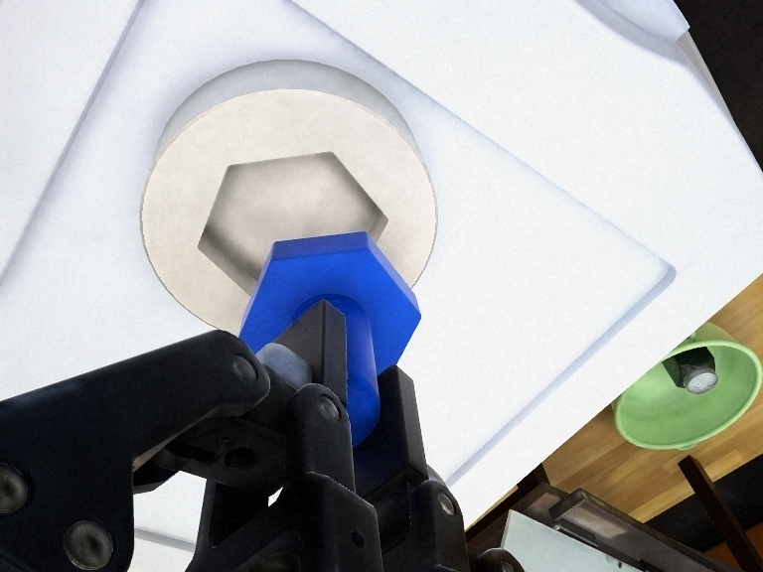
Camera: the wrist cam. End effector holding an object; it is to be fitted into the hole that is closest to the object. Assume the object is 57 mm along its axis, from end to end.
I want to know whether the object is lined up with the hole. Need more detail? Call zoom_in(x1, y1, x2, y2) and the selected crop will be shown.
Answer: zoom_in(120, 0, 550, 430)
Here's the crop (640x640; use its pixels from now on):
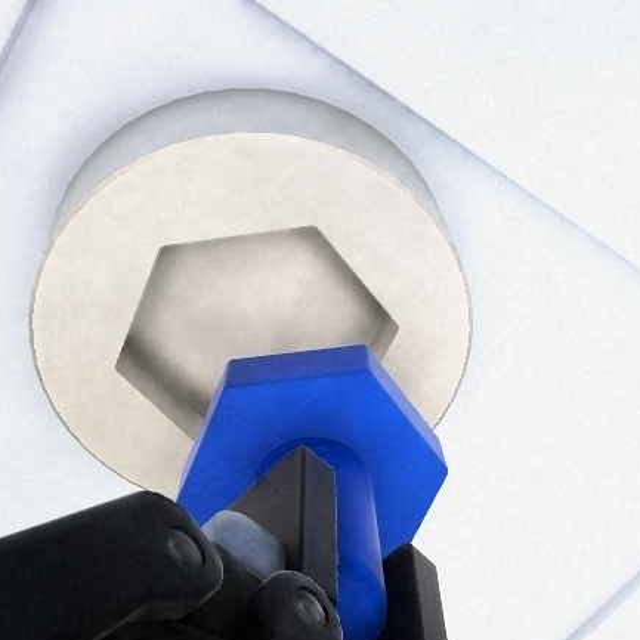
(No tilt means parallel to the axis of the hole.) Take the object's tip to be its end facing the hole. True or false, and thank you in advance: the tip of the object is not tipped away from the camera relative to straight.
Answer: False
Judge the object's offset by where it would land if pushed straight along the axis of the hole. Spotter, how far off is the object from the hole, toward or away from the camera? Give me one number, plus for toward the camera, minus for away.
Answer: -16 mm
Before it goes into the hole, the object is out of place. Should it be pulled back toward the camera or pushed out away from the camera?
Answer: Pulled back
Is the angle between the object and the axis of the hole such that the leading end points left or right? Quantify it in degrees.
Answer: Right, 3 degrees
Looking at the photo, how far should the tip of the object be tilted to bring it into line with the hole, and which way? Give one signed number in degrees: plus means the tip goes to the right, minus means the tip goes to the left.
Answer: -3°
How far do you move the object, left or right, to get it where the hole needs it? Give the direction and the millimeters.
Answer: 9 mm left
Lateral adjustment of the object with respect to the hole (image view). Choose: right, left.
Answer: Left
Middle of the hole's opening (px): [258, 348]
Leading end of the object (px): [311, 455]
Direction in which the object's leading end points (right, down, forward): [-0.08, -0.43, 0.90]
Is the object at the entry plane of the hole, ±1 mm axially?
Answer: No
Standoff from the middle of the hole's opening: 16 mm
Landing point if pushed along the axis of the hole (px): [306, 408]
